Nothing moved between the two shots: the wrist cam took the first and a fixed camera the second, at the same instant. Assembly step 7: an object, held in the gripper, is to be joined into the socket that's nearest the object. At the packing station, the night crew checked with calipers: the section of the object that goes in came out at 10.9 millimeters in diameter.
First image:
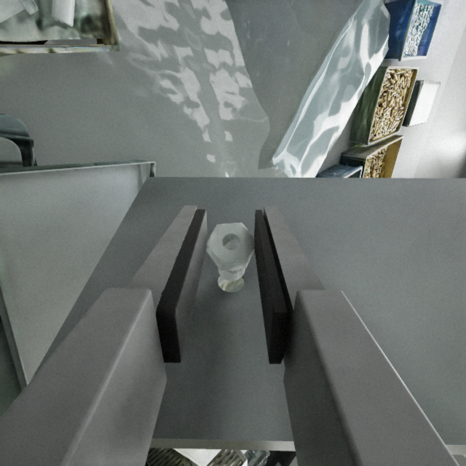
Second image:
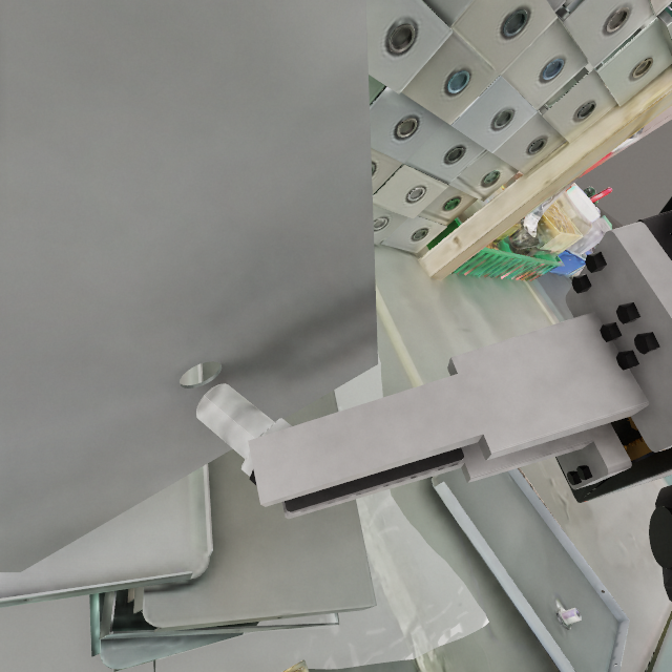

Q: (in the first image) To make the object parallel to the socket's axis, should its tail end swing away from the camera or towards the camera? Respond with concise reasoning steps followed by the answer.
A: If it were straight, the object would be seen about 41° from end-on
It's seen about 20° from end-on
Its tail end leans 41 - 20 = 21° towards the camera, so its leading end points away from the camera
=> away
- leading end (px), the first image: (231, 268)
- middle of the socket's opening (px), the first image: (231, 281)
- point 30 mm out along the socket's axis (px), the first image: (230, 227)
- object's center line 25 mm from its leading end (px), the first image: (231, 241)
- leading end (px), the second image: (211, 400)
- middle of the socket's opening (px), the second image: (200, 374)
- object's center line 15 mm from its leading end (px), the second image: (254, 436)
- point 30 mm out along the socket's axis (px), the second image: (250, 477)
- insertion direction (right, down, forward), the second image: [-0.50, -0.76, 0.41]
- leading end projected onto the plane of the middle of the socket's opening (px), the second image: (199, 375)
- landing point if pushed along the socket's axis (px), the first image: (231, 280)
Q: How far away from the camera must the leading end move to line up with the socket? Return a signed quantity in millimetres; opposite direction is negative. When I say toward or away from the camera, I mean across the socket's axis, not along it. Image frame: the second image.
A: 0.2
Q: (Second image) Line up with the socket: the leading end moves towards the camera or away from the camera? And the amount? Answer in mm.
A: away, 0.2 mm
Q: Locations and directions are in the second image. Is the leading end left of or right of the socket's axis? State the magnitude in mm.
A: left, 0.3 mm
